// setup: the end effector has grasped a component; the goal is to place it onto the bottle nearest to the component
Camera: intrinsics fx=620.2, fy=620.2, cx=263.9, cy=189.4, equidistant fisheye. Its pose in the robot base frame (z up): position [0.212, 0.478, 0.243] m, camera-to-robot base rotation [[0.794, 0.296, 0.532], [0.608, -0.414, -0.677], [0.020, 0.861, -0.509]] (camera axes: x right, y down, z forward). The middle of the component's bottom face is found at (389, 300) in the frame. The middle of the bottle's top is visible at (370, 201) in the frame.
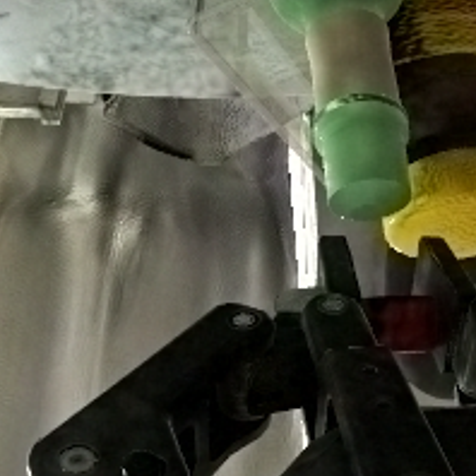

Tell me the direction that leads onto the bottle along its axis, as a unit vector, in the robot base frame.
[0.00, 0.00, -1.00]
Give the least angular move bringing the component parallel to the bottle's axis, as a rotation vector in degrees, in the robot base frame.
[-12, -8, 0]
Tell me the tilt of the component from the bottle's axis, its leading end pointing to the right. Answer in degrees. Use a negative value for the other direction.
4
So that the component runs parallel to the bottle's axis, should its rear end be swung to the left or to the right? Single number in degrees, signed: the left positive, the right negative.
-4
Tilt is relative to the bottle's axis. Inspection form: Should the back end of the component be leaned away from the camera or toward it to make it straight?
The back end should be leaned 14° toward the camera.
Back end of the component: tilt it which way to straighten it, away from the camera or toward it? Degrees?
Toward the camera, 14°
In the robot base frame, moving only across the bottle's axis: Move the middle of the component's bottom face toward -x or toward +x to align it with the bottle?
-x
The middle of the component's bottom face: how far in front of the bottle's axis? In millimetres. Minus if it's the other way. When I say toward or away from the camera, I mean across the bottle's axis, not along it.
-10.1
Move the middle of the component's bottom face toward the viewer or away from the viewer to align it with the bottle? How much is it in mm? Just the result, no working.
toward, 10.1 mm
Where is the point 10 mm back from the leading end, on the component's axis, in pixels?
(390, 340)
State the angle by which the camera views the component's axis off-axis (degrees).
85°
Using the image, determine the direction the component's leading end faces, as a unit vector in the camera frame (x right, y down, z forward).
[0.00, -0.96, 0.27]
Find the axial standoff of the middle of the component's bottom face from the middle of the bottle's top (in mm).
23.5 mm
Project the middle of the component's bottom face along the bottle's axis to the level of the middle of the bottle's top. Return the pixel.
(379, 218)
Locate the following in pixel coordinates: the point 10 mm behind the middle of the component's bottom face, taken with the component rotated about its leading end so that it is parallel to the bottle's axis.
(393, 338)
